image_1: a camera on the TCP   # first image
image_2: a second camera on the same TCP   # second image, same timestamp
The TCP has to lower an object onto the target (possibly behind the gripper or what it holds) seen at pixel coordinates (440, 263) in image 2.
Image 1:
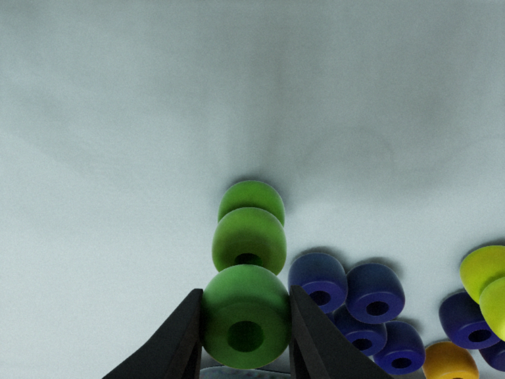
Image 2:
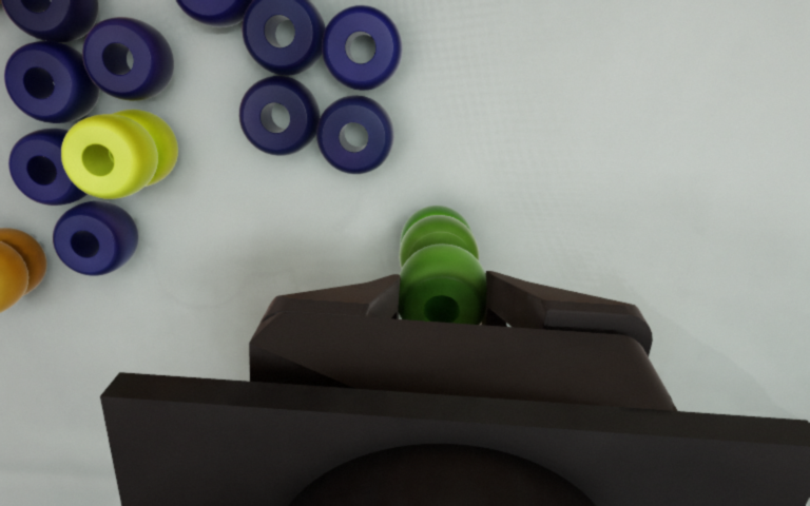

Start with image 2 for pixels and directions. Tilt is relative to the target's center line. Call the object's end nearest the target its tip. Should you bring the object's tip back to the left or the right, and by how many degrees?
The left, 5.9°

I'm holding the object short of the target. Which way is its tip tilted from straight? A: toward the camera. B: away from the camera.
A
